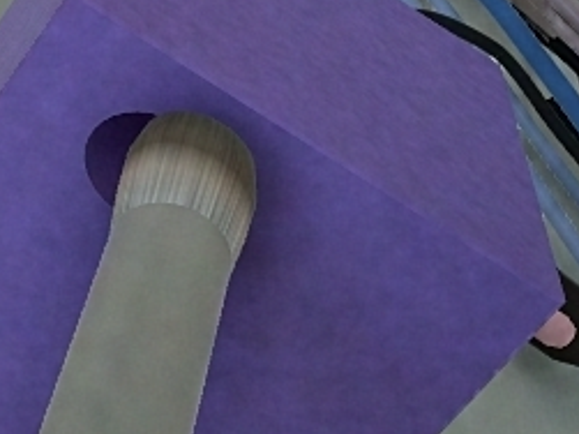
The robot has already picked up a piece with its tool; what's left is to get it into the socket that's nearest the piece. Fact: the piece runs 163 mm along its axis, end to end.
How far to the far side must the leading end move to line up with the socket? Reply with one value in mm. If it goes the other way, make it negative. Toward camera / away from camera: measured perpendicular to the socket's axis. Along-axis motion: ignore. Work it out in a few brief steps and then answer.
Leading end at (202, 142), socket at (150, 170)
Gap along the axis ≈ 0.9 mm
Pushed straight in, it lands at (203, 137)
Its miss has a component of 41.1 px to the near side
Scale that way ≈ 11.47 px/mm
Offset = 41.1 / 11.47 = 3.6 mm
Final answer: 3.6
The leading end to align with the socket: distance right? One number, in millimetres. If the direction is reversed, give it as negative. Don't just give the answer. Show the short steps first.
Leading end at (202, 142), socket at (150, 170)
Gap along the axis ≈ 0.9 mm
Pushed straight in, it lands at (203, 137)
Its miss has a component of 46.3 px right
Scale that way ≈ 13.09 px/mm
Offset = 46.3 / 13.09 = 3.5 mm
Final answer: -3.5
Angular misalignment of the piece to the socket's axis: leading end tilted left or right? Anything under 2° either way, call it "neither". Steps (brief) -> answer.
Leading end at (202, 142)
20 mm back along its center line: (149, 322)
If it were straight, that would be at (182, 294)
The difference has a component of 28.3 px left
At about 15.72 px/mm, that's 28.3 / 15.72 = 1.8 mm
Its rear end leans asin(1.8 / 20) = 5° that way, so its leading end points right
Final answer: right
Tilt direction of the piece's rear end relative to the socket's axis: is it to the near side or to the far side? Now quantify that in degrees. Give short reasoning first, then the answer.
Leading end at (202, 142)
20 mm back along its center line: (149, 322)
If it were straight, that would be at (182, 294)
The difference has a component of 35.9 px to the far side
At about 13.17 px/mm, that's 35.9 / 13.17 = 2.7 mm
Its rear end leans asin(2.7 / 20) = 8° that way, so its leading end points to the near side
Final answer: far side, 8°
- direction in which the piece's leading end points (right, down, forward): [0.23, -0.47, 0.85]
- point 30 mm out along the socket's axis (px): (103, 423)
